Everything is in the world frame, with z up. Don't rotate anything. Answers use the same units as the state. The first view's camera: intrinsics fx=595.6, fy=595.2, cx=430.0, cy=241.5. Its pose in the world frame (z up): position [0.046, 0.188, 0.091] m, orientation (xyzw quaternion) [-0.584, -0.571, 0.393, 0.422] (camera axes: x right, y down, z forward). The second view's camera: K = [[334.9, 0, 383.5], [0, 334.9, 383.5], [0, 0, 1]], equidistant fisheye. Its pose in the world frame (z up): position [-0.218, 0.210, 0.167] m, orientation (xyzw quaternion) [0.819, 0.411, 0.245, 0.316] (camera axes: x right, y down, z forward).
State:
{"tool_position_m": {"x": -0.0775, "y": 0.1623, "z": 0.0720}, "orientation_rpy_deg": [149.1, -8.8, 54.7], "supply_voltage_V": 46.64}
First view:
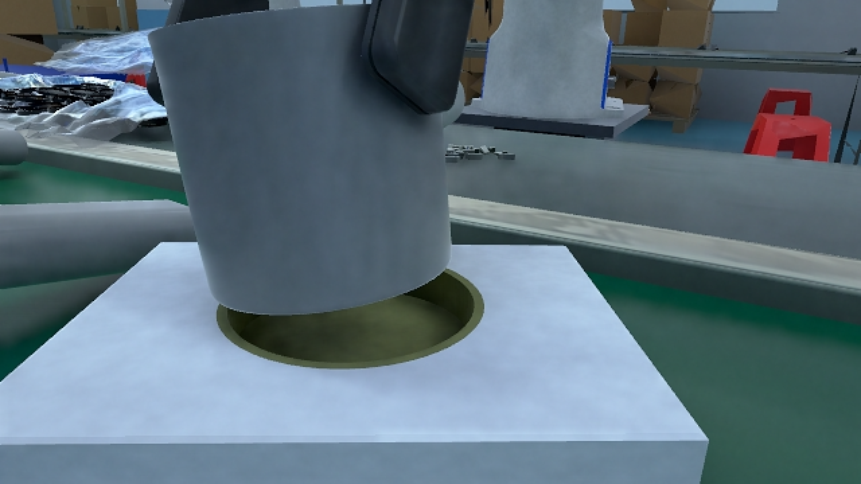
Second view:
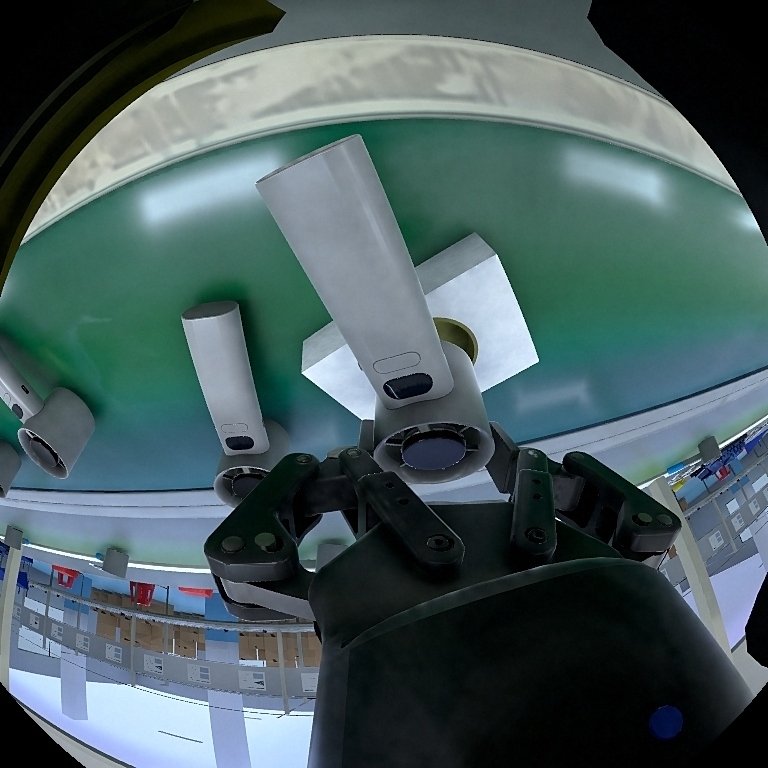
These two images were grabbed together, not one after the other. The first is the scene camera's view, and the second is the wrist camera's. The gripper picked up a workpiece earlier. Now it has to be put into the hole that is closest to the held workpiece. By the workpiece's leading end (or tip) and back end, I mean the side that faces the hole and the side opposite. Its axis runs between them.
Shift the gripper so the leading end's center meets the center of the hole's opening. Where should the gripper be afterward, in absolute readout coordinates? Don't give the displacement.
{"x": -0.0784, "y": 0.1666, "z": 0.0639}
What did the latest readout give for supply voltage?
46.64 V
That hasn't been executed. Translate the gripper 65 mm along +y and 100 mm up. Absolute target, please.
{"x": -0.0775, "y": 0.2273, "z": 0.1720}
